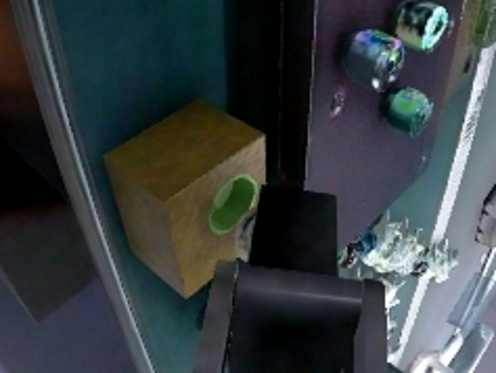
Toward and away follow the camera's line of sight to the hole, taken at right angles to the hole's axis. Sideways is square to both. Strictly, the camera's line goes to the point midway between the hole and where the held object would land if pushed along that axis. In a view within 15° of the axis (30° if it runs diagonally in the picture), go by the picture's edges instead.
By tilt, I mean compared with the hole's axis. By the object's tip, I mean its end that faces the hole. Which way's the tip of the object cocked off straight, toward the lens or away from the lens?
Toward
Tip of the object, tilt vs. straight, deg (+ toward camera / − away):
4.0°
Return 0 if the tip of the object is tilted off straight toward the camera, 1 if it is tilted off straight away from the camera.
0
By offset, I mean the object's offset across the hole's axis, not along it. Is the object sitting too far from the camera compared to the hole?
No
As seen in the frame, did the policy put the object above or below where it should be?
Below
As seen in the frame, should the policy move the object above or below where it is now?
Above
